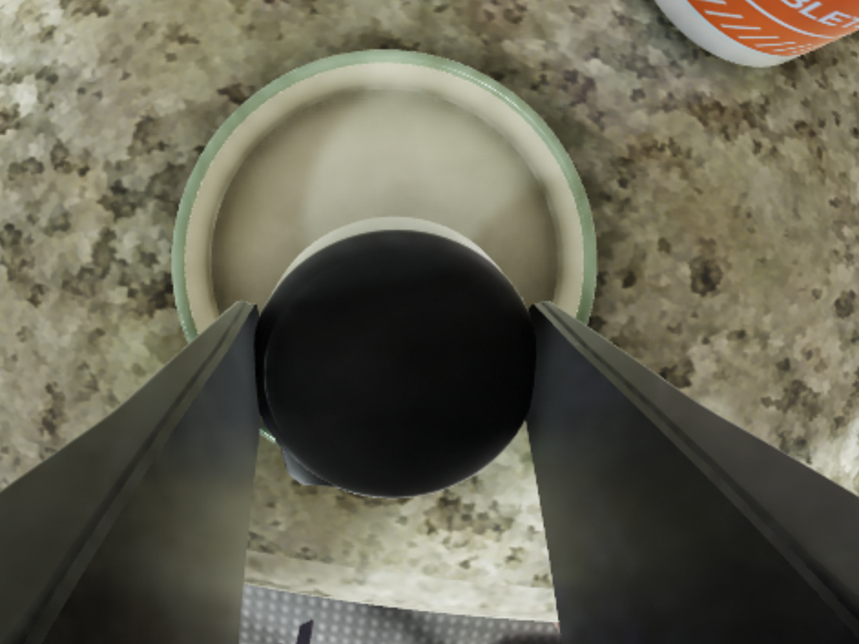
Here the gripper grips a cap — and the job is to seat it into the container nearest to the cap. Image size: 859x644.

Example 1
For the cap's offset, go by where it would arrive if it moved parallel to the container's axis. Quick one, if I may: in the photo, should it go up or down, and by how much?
Up, 13 mm
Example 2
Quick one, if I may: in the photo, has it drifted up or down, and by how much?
Down, 13 mm
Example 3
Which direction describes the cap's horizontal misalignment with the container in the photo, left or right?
Right
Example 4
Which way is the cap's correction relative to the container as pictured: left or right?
Left
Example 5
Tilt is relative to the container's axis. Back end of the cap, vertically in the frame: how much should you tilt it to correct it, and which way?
13.5°, up
